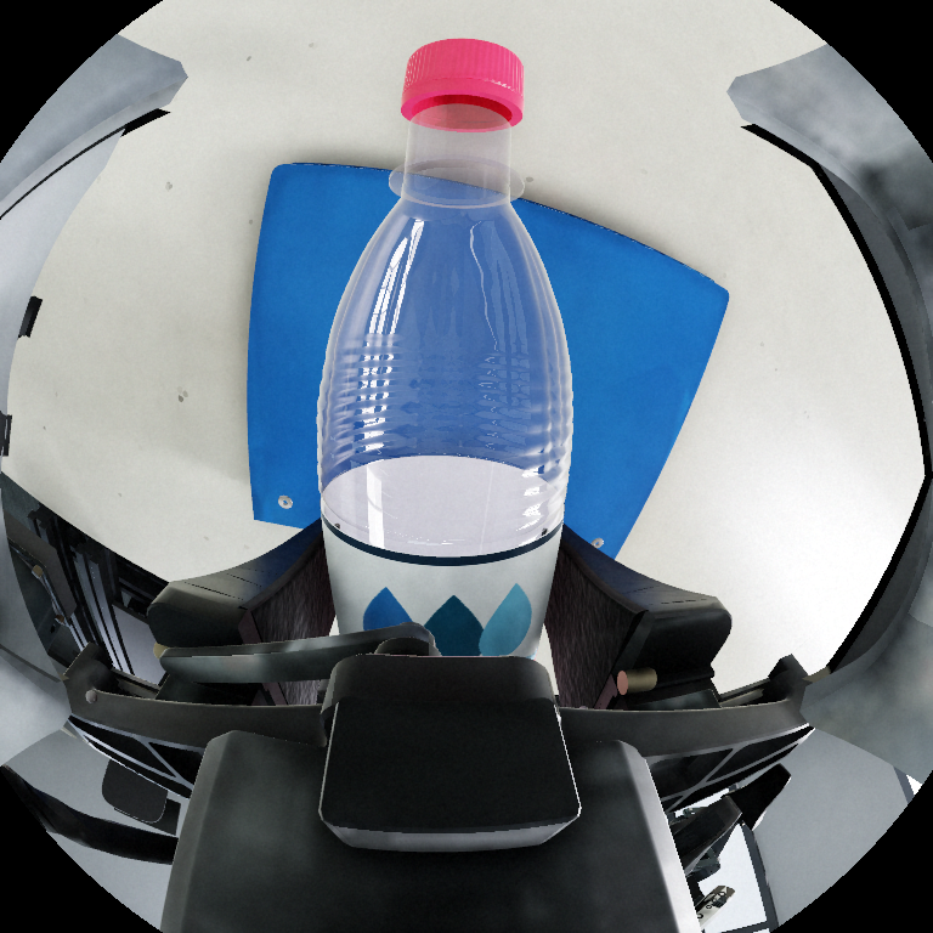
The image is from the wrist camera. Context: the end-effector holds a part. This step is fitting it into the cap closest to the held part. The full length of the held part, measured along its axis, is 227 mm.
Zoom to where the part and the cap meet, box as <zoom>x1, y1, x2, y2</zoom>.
<zoom>250, 0, 730, 480</zoom>
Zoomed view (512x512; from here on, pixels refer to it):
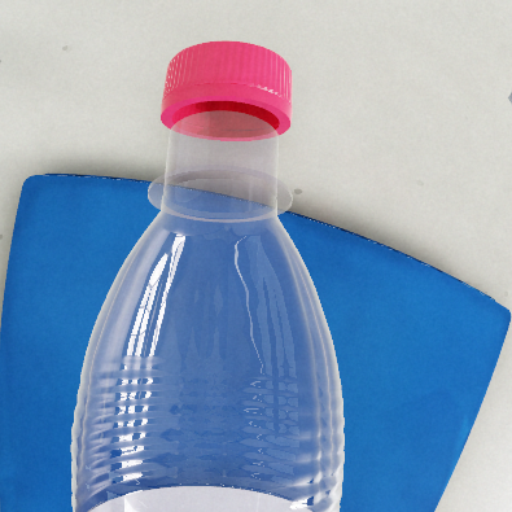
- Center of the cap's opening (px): [225, 121]
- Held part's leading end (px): [224, 138]
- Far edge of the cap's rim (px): [224, 137]
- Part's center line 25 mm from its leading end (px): [218, 229]
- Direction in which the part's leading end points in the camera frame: [0.05, -0.95, -0.32]
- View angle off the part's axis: 59°
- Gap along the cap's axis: 7.0 mm
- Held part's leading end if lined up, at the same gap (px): [223, 144]
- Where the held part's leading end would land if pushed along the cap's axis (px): [225, 114]
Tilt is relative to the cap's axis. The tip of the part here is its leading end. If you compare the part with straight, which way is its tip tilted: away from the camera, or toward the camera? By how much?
Away from the camera, 11 degrees
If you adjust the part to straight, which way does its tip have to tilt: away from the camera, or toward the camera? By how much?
Toward the camera, 11 degrees
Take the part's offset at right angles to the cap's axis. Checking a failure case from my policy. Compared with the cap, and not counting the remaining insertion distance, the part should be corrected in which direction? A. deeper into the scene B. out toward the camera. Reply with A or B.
A
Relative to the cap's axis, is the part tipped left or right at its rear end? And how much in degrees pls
0°
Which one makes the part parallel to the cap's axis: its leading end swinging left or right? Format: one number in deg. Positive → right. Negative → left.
0
